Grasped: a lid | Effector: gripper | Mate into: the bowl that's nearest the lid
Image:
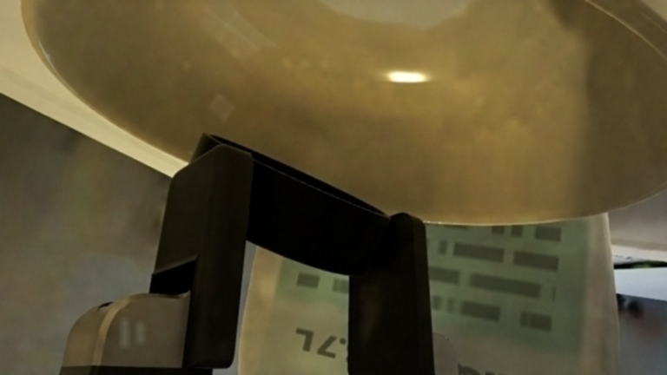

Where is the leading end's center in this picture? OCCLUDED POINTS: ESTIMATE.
(299, 174)
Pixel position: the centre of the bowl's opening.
(342, 147)
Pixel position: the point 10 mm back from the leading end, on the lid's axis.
(282, 211)
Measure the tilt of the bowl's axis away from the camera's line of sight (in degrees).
71 deg
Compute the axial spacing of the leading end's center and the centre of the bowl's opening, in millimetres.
8.8 mm
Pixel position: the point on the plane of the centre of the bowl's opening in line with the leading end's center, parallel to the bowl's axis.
(307, 140)
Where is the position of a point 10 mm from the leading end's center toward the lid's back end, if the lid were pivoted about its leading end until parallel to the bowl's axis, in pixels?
(290, 214)
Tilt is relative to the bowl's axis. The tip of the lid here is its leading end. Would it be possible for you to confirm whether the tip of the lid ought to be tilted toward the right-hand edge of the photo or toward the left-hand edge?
It ought to be tilted toward the left-hand edge.
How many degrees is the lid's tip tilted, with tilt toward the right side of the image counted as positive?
12°
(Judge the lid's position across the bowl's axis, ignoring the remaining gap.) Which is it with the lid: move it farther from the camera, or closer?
Move it closer to the camera, 1.3 mm.
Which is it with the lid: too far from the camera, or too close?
Too far from the camera, 1.3 mm.
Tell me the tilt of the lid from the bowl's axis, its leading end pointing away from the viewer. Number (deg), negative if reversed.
-17
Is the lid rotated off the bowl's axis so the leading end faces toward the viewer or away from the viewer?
Toward
